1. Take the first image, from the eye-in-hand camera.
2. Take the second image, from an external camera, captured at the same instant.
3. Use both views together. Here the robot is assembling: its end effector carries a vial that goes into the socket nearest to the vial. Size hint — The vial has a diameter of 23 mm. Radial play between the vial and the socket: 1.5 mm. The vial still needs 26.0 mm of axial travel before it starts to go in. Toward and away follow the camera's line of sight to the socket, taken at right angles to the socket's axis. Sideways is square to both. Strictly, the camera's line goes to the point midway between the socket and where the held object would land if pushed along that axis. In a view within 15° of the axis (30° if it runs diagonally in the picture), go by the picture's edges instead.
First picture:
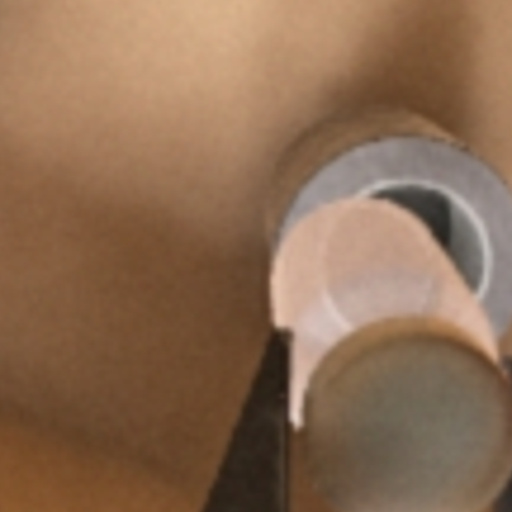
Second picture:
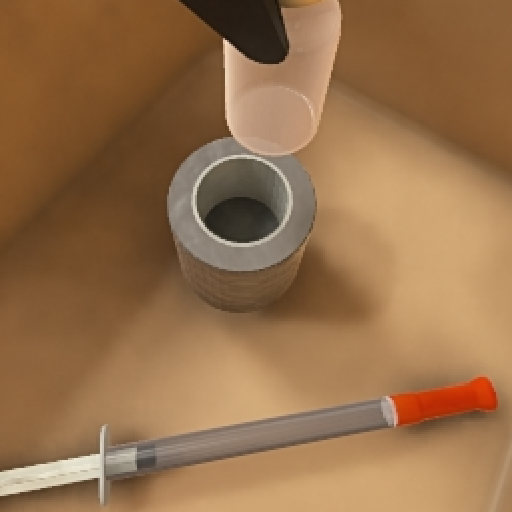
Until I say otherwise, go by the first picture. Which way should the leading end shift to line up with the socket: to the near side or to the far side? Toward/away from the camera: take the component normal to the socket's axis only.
Far side
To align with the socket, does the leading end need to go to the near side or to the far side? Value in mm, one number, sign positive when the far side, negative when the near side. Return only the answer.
9.5
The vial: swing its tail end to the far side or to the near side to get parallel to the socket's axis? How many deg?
0°
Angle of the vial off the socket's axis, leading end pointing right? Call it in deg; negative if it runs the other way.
1
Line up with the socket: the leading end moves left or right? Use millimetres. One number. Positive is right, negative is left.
7.0
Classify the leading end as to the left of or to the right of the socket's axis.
Left
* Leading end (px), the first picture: (357, 278)
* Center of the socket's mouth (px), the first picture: (404, 265)
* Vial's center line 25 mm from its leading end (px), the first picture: (379, 340)
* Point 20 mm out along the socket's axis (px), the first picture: (426, 301)
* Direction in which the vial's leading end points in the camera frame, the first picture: [-0.11, -0.29, 0.95]
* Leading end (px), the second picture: (272, 118)
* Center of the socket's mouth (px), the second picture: (242, 198)
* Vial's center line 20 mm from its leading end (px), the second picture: (277, 65)
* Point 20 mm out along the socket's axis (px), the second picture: (243, 163)
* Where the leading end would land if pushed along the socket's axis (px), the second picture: (266, 168)
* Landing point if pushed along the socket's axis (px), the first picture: (339, 235)
